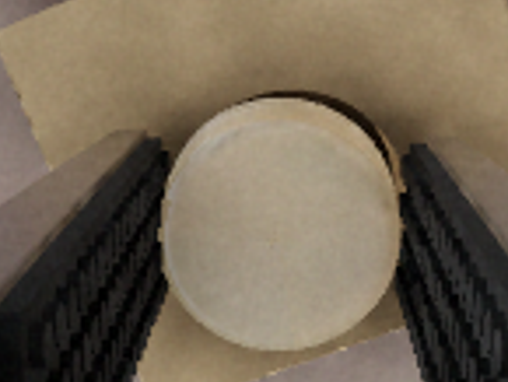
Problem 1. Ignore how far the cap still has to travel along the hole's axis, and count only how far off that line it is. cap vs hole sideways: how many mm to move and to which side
1.6 mm, right
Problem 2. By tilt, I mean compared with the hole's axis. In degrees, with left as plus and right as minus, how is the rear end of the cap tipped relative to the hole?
+4°
